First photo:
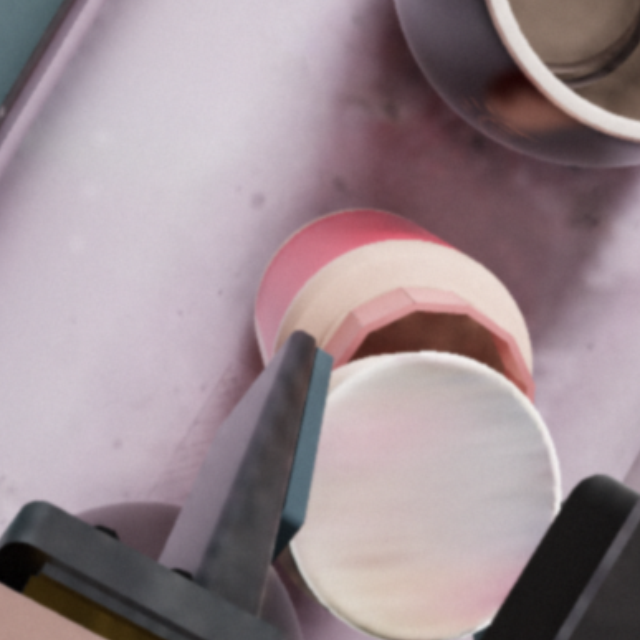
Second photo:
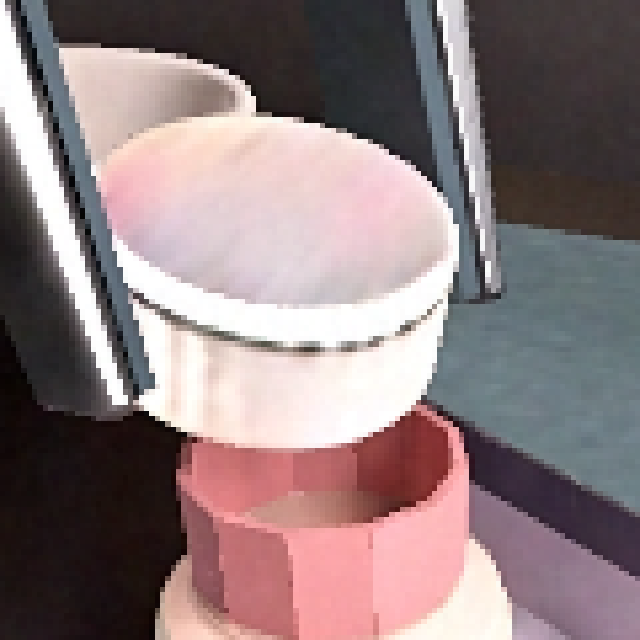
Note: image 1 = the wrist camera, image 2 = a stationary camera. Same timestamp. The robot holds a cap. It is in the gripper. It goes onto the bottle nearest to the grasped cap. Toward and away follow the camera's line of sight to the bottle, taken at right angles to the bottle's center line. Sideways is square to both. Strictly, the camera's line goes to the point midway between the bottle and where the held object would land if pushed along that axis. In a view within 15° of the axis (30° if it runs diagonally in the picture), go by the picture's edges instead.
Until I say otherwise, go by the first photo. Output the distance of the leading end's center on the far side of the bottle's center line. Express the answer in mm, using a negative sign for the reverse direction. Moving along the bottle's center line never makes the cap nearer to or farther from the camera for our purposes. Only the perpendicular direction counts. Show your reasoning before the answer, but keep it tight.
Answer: The first photo: leading end at (392, 487), bottle at (431, 407)
The second photo: leading end at (269, 341), bottle at (323, 454)
Let g be the gap along the axis, d the offset away from the first photo's camera, and s the offset to the right in the first photo
s ≈ -11.7 mm
In the first photo it looks 6.1 mm out along the axis: 0.31 g + 0.95 d + 0.09 s = 6.1
In the second photo it looks 14.2 mm out along the axis: 0.86 g - 0.05 d - 0.5 s = 14.2
Solving: g = 10.0 mm, d = 4.3 mm
Answer: 4.3
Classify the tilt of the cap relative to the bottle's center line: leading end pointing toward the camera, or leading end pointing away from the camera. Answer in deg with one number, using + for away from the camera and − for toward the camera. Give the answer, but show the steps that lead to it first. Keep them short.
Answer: Leading end at (392, 487)
10 mm back along its center line: (412, 492)
If it were straight, that would be at (403, 508)
The difference has a component of 7.5 px toward the camera
At about 6.41 px/mm, that's 7.5 / 6.41 = 1.2 mm
Its tail end leans asin(1.2 / 10) = 7° that way, so its leading end points away from the camera
Answer: 7
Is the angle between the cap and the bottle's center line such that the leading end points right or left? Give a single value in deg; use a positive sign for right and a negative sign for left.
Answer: -14
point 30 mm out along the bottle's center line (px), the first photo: (470, 460)
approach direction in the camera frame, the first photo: [-0.23, -0.12, 0.96]
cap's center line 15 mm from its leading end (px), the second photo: (276, 235)
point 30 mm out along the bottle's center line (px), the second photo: (305, 208)
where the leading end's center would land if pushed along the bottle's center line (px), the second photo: (276, 412)
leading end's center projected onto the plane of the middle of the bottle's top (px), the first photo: (383, 468)
